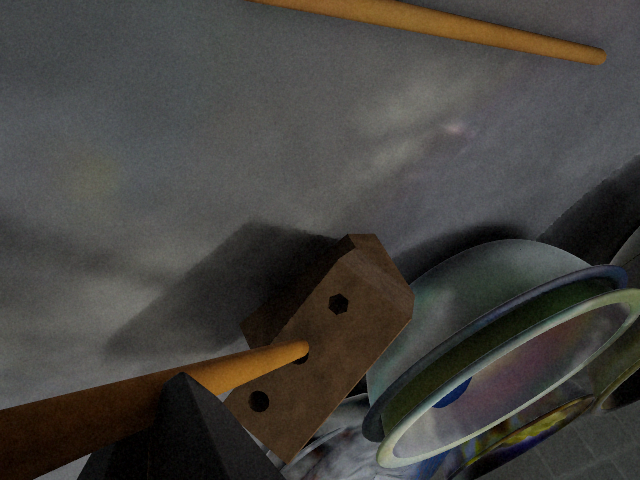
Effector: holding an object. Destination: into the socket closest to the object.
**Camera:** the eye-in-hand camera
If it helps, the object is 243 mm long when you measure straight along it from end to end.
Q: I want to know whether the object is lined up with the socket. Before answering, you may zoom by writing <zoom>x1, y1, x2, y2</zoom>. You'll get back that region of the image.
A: <zoom>270, 280, 370, 380</zoom>
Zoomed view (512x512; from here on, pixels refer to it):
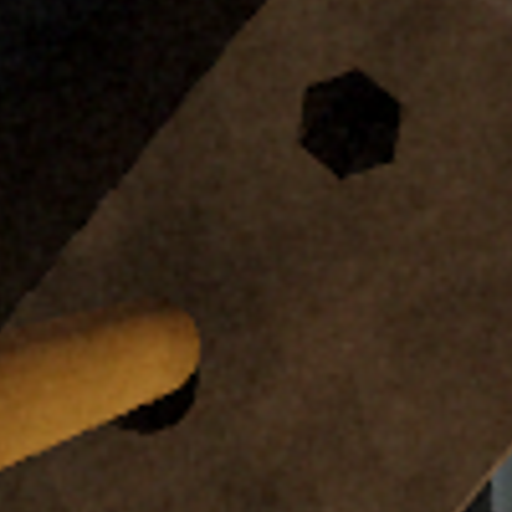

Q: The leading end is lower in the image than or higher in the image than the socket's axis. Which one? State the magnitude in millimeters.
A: higher, 3.2 mm

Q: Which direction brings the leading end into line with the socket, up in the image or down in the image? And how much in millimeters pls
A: down, 3.2 mm

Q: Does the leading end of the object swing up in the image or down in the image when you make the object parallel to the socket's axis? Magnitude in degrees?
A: up, 9.9 degrees

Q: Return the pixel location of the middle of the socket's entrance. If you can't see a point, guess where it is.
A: [142, 377]

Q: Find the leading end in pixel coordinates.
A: [157, 344]

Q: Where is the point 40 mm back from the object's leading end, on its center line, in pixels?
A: [21, 391]

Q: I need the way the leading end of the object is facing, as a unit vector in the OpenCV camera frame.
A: [0.16, 0.11, 0.98]

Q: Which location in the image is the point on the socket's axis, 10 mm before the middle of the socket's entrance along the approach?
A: [110, 415]

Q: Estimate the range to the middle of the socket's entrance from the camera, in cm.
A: 22.1 cm

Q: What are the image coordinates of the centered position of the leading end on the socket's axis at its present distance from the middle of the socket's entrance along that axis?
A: [132, 389]

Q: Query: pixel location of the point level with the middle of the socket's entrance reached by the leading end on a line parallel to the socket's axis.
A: [166, 333]

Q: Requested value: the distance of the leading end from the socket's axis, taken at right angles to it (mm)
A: 3.6 mm
